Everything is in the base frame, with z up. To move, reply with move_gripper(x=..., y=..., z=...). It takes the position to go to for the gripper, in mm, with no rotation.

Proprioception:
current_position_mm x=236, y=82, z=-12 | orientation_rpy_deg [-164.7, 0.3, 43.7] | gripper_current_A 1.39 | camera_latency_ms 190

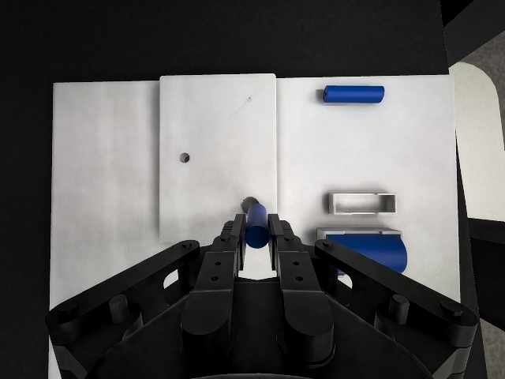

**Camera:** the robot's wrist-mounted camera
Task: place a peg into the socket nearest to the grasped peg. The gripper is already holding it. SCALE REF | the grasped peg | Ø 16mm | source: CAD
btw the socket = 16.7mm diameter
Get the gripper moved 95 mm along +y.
move_gripper(x=236, y=177, z=-12)
